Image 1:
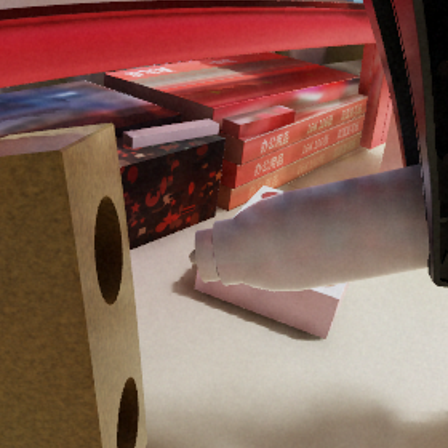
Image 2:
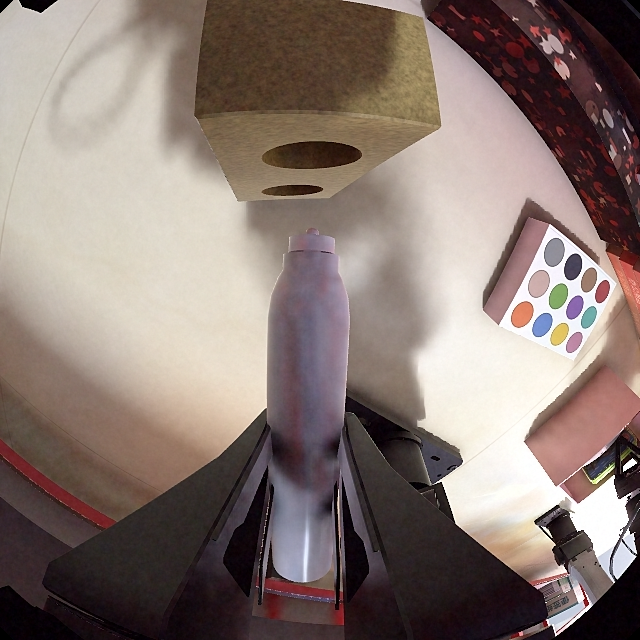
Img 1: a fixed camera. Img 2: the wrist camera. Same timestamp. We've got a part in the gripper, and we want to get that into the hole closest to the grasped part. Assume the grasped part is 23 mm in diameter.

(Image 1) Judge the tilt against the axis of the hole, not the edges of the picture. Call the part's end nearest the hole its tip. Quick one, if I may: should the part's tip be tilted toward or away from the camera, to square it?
Toward
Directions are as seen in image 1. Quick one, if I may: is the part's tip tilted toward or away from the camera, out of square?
Away
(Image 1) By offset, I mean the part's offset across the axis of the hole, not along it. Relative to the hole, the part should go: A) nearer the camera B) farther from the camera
A
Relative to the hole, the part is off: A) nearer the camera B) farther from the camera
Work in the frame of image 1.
B
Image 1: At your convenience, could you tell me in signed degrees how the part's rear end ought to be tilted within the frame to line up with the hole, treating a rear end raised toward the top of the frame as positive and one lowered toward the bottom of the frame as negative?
-6°
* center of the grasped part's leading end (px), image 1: (189, 258)
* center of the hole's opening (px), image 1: (109, 250)
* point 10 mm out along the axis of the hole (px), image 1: (148, 248)
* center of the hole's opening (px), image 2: (311, 157)
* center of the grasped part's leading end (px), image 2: (312, 227)
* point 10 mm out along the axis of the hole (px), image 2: (313, 191)
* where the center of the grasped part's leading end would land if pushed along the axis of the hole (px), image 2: (310, 160)
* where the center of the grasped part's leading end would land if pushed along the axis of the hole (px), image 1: (111, 261)
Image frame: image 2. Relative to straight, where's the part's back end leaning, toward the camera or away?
It's leaning toward the camera.
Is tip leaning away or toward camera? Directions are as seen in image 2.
away
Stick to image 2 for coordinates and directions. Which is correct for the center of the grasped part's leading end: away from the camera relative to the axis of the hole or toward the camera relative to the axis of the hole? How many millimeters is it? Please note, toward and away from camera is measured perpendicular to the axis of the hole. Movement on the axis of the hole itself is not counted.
away, 3.0 mm
